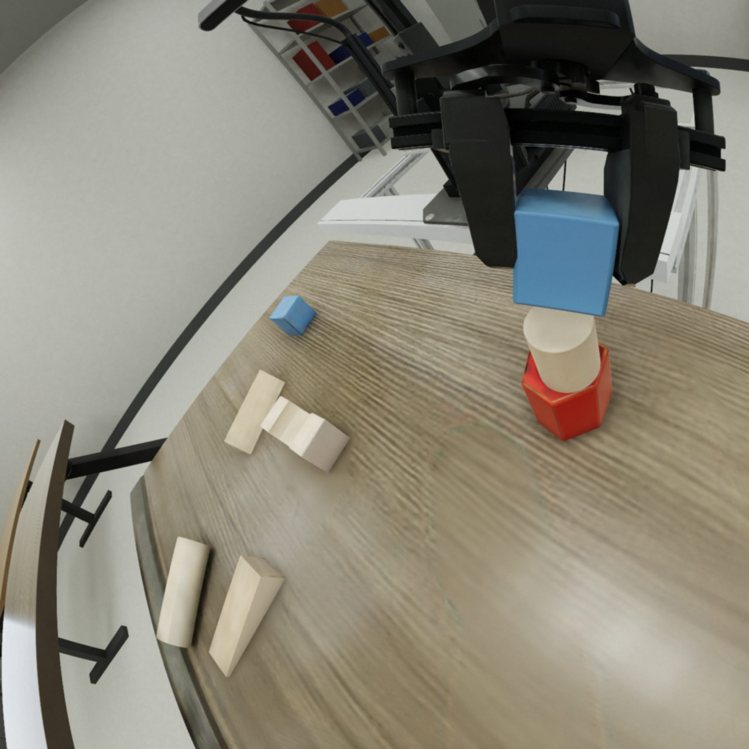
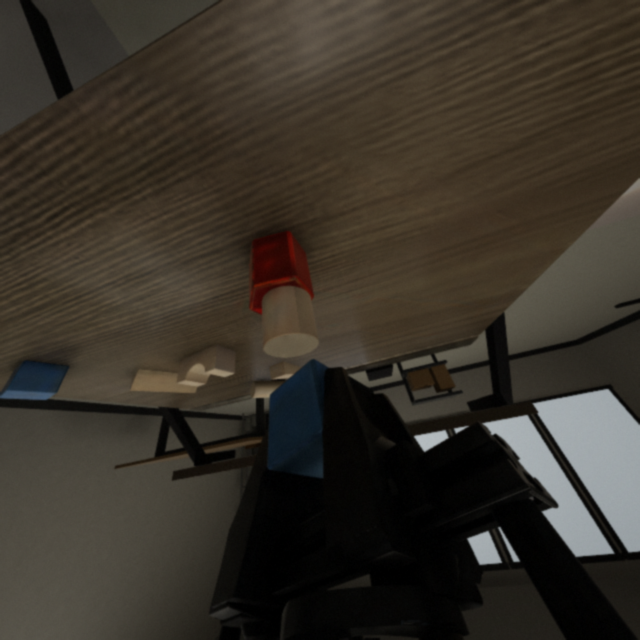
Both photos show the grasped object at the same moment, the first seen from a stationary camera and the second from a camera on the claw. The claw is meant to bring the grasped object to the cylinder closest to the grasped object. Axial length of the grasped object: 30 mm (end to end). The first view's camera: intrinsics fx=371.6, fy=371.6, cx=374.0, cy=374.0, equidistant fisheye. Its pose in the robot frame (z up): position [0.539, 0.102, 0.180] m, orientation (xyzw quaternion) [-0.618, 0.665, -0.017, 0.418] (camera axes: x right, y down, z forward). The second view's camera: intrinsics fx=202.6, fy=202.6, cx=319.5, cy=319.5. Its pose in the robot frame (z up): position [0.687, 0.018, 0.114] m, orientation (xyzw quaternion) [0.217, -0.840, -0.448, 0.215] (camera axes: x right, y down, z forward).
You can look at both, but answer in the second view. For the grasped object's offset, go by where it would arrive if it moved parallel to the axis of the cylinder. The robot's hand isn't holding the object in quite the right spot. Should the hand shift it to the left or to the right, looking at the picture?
It should shift it to the left.

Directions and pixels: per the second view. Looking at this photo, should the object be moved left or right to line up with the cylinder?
It should be moved left.

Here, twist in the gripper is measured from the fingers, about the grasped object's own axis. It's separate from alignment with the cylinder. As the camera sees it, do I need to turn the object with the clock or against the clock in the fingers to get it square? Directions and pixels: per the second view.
against

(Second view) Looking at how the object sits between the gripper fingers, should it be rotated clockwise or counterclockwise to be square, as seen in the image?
Counterclockwise

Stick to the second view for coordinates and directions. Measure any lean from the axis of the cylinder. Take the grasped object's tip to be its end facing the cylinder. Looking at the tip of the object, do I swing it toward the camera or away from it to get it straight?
Toward

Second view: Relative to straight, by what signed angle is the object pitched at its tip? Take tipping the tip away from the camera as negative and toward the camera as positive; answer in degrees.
-23.6°
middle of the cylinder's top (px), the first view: (557, 321)
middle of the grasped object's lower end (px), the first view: (560, 289)
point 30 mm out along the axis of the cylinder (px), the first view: (539, 262)
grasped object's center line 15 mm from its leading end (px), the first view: (564, 247)
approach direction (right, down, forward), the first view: [0.54, 0.54, 0.65]
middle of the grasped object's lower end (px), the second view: (312, 387)
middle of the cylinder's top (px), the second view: (291, 347)
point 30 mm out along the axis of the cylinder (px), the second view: (298, 408)
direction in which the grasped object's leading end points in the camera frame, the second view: [-0.17, -0.57, 0.81]
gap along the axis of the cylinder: 22.0 mm
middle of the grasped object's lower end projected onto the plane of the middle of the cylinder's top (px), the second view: (306, 345)
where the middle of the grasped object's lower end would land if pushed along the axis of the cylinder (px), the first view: (571, 331)
